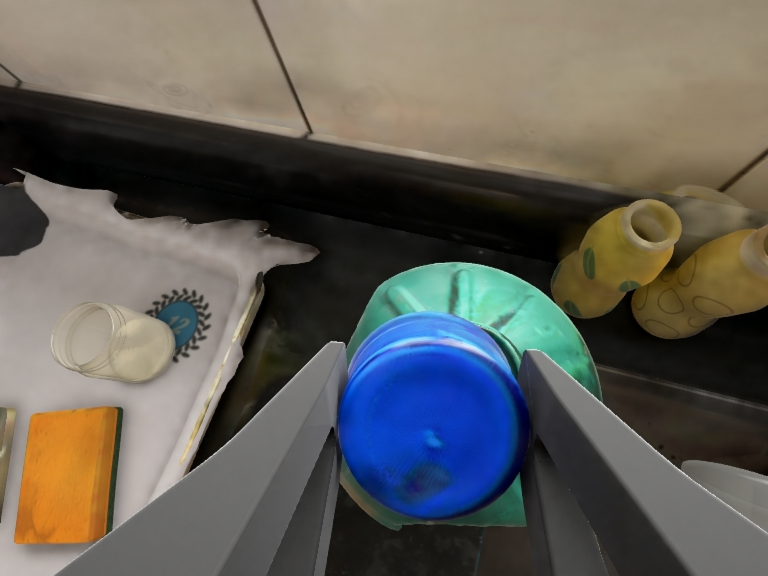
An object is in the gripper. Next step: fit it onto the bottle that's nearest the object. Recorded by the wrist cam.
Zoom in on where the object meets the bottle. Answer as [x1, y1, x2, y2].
[240, 206, 610, 576]
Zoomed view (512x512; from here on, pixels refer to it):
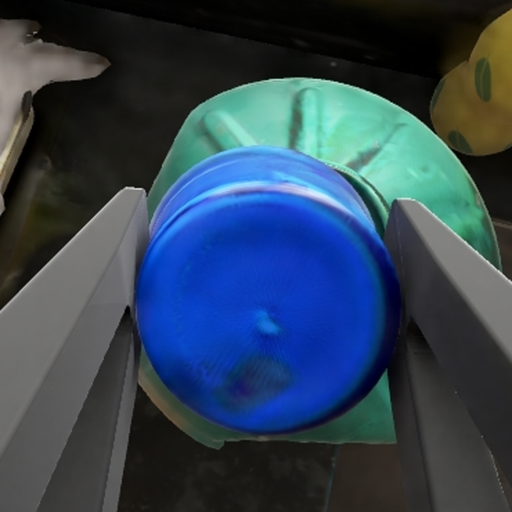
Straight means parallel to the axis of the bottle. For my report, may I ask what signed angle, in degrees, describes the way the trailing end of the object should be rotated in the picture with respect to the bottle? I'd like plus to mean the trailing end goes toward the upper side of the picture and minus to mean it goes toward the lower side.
+23°
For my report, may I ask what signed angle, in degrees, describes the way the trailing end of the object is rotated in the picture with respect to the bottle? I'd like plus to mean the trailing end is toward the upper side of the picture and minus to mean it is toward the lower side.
-23°
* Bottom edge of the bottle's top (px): (318, 328)
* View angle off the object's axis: 19 degrees
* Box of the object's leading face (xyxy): [148, 144, 376, 365]
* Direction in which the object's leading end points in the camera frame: [0.06, -0.10, 0.99]
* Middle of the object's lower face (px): (260, 256)
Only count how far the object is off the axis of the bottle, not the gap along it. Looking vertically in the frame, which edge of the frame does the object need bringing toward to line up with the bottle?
The top edge
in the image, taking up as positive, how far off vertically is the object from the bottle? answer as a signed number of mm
-3.1 mm
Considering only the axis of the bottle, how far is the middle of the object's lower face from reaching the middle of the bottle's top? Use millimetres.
Hard to tell from nearly end-on: roughly 0 to 12 mm. A look from the side would settle it.
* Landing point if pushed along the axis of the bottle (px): (261, 260)
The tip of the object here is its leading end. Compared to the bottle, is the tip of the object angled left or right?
Left.
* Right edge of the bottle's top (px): (397, 240)
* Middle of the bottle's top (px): (313, 241)
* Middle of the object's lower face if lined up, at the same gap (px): (317, 235)
